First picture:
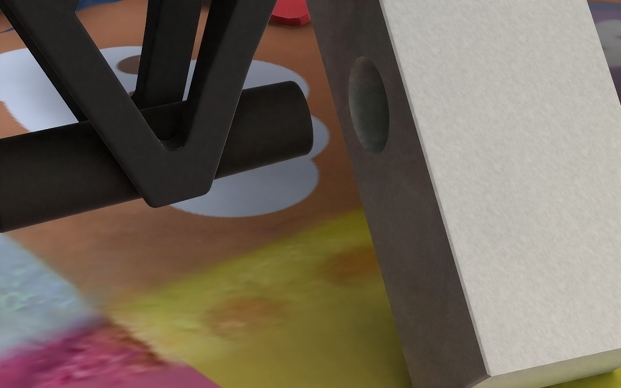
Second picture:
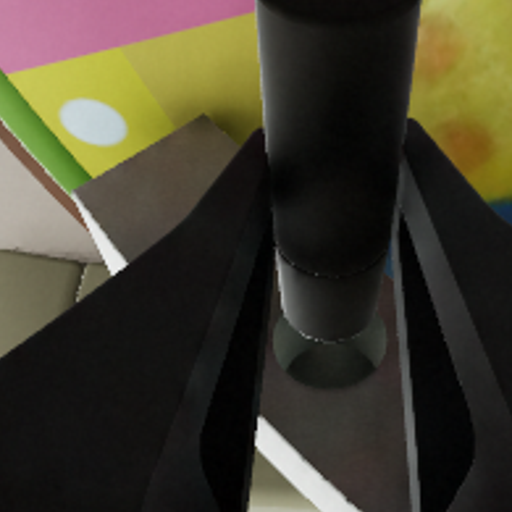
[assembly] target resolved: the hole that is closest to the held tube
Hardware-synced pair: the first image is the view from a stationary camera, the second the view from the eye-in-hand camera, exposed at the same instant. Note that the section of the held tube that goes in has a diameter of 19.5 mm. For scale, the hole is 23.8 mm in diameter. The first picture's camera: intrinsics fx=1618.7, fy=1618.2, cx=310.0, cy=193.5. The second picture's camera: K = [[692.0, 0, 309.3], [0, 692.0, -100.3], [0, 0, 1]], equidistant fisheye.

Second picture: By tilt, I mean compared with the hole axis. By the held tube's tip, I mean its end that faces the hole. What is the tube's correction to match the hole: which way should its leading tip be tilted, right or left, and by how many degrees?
Right, 2 degrees
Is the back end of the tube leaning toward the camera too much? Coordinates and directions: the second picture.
No
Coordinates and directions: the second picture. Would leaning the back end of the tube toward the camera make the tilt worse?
No
